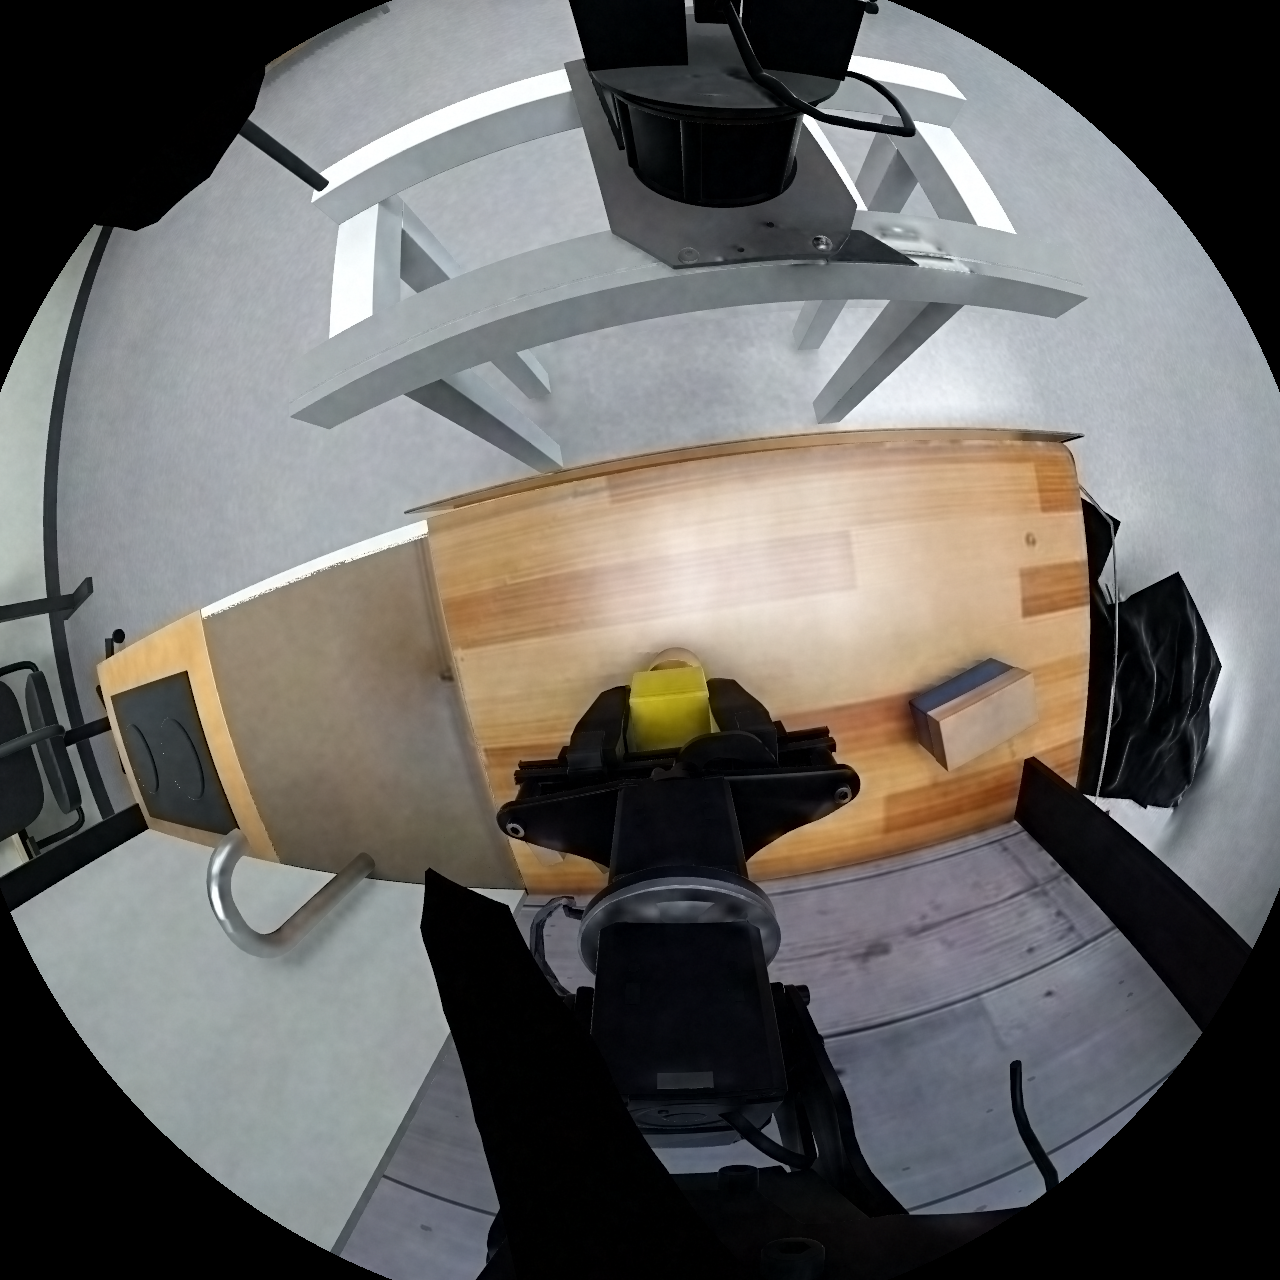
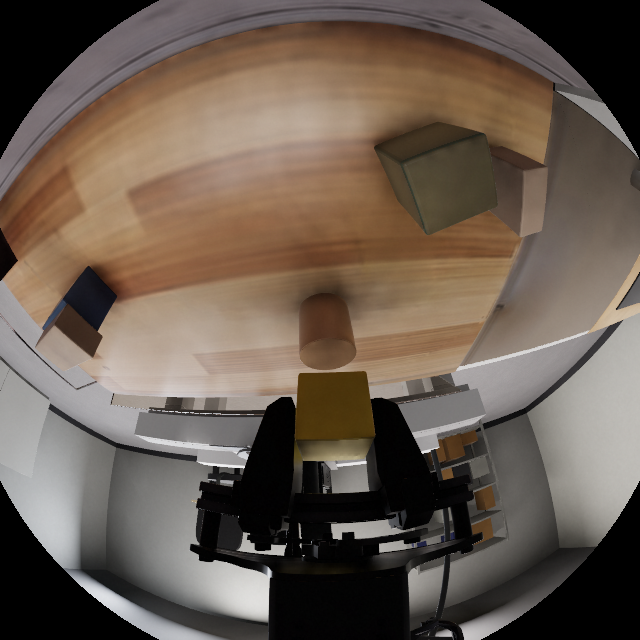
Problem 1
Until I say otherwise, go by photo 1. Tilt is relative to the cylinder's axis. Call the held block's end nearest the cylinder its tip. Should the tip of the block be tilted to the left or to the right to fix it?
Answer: The tip should be tilted to the right.
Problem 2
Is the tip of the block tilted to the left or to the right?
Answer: The tip is tilted to the left.
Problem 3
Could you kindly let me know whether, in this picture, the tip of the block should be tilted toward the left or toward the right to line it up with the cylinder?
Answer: The tip should be tilted toward the right.
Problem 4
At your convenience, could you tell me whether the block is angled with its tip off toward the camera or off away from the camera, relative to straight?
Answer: Toward
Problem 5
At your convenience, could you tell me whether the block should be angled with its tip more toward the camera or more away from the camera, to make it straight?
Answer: Away
